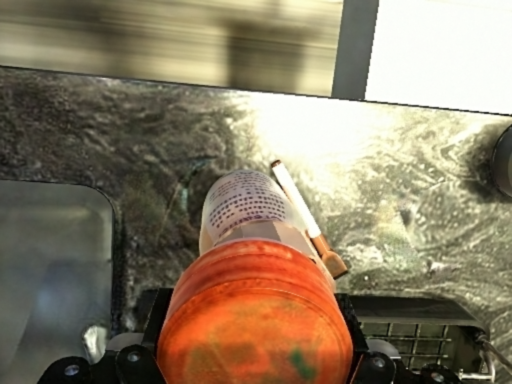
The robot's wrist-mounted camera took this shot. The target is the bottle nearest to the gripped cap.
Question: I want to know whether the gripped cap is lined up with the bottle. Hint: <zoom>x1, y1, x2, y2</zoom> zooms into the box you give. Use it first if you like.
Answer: <zoom>90, 74, 400, 384</zoom>
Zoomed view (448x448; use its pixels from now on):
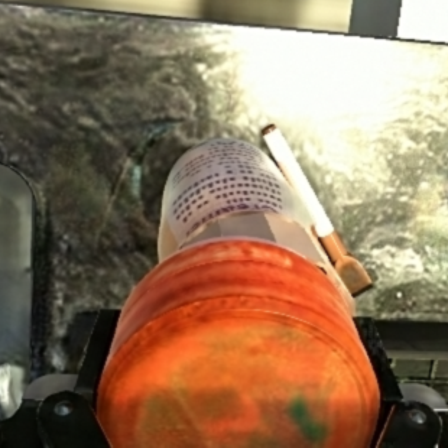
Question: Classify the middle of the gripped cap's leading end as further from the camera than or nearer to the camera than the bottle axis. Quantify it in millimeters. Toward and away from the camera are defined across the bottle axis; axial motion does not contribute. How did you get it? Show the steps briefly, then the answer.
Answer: Leading end at (234, 329), bottle at (262, 339)
Gap along the axis ≈ 7.0 mm
Pushed straight on, it lands at (232, 319)
Its miss has a component of 26.7 px nearer to the camera
Scale that way ≈ 2.77 px/mm
Offset = 26.7 / 2.77 = 9.6 mm
Answer: nearer, 9.6 mm
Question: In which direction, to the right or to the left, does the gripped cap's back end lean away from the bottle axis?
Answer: left
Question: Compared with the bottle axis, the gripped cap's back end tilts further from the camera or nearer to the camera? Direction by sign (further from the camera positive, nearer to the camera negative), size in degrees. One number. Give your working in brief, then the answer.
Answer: If it were straight, the gripped cap would be seen about 30° from end-on
It's seen about 37° from end-on
Its back end leans 37 - 30 = 7° further from the camera, so its leading end points nearer to the camera
Answer: +7
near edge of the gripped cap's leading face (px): (211, 236)
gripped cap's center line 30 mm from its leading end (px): (237, 400)
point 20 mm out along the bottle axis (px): (271, 374)
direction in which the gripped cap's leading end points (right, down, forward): [-0.03, -0.37, 0.93]
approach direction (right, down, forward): [-0.10, -0.24, 0.97]
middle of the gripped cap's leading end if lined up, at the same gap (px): (265, 350)
